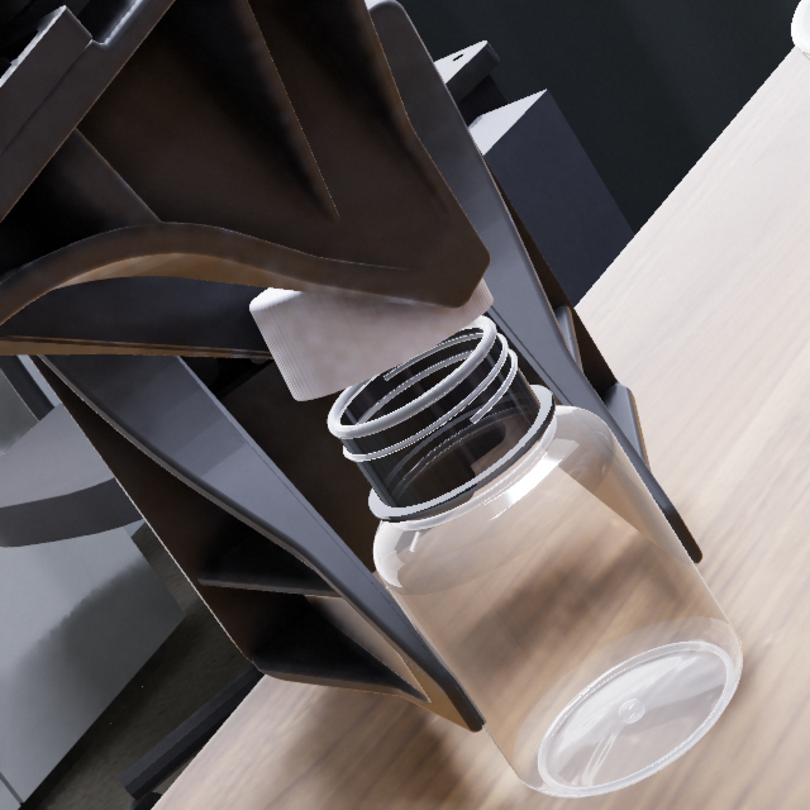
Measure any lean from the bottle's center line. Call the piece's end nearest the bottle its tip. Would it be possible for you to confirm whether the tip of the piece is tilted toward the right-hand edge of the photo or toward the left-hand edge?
It is tilted toward the left-hand edge.

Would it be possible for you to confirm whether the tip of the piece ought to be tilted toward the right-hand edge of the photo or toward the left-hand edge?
It ought to be tilted toward the right-hand edge.

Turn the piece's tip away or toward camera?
away
